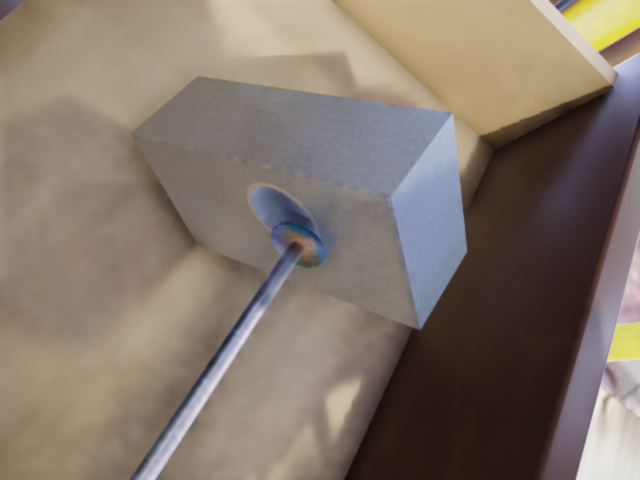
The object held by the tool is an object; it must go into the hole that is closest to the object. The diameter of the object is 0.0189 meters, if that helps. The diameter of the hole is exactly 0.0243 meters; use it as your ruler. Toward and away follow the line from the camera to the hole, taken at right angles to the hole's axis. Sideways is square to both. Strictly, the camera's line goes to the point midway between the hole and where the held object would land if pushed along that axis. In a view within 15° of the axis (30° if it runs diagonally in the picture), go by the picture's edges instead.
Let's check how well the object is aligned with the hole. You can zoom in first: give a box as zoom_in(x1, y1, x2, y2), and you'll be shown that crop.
zoom_in(130, 120, 450, 440)
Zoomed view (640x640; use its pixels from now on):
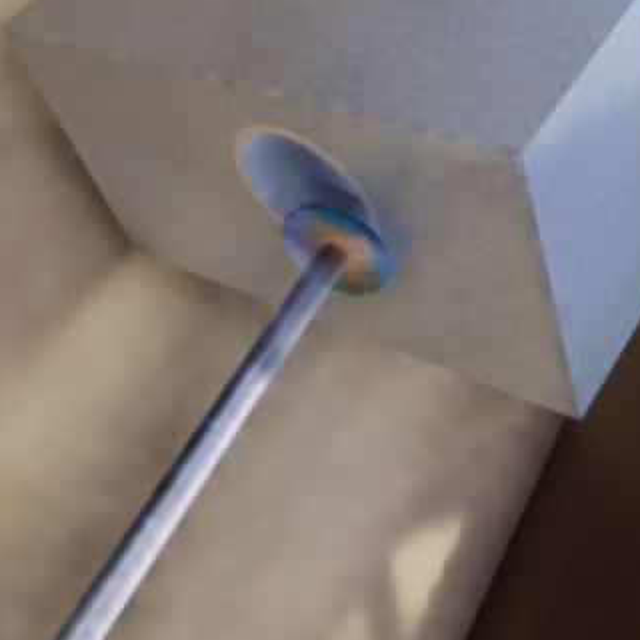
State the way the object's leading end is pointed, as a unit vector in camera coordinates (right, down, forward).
[0.44, -0.68, 0.58]
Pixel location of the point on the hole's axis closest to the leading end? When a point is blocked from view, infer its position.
(296, 204)
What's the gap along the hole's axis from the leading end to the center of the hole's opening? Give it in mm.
2.4 mm
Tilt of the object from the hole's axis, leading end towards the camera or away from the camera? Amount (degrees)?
8° away
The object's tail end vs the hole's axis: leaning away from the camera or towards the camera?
towards
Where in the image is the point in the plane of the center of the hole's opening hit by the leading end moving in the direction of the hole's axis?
(347, 235)
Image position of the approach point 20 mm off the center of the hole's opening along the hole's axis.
(226, 285)
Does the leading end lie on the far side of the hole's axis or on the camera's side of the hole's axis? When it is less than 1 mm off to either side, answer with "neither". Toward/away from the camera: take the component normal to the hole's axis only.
far side
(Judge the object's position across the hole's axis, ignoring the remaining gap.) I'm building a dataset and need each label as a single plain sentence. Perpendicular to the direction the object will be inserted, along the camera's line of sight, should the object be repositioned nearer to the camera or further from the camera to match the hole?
It should be repositioned nearer to the camera.
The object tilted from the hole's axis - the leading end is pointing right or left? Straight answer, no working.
left
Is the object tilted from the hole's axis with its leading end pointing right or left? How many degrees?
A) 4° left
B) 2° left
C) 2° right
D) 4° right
A
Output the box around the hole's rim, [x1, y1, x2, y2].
[242, 133, 370, 250]
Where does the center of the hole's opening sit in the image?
(305, 193)
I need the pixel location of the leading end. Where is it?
(339, 246)
